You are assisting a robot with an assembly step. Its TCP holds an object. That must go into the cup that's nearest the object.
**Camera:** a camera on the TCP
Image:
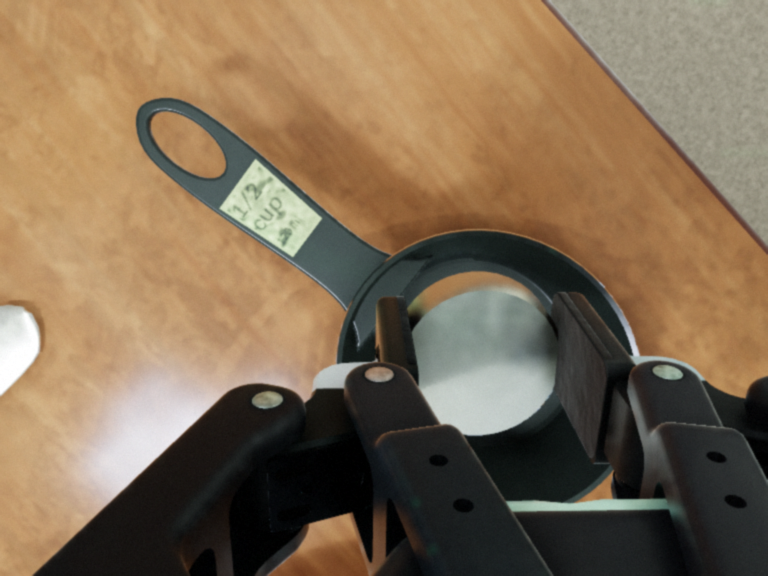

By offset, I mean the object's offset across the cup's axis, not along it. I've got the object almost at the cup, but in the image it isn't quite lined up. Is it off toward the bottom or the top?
top
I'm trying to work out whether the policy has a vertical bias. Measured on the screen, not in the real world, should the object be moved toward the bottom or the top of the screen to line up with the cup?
Bottom
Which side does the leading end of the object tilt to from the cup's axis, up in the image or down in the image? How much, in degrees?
up, 11°
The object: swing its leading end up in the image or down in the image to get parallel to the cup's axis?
down
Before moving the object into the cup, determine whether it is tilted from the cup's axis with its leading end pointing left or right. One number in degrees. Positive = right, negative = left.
-5
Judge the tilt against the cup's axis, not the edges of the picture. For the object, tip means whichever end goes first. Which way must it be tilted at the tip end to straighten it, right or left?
right
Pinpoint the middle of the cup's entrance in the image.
(489, 379)
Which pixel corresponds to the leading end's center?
(473, 346)
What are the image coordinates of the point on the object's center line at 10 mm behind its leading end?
(480, 364)
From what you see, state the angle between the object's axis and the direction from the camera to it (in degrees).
26°
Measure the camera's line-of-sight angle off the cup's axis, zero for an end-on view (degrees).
16°
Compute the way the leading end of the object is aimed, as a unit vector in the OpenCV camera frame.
[-0.04, -0.33, 0.94]
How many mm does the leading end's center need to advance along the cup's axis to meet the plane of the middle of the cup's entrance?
30.2 mm
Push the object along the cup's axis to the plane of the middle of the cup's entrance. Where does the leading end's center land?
(464, 323)
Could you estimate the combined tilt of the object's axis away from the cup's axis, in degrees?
12°
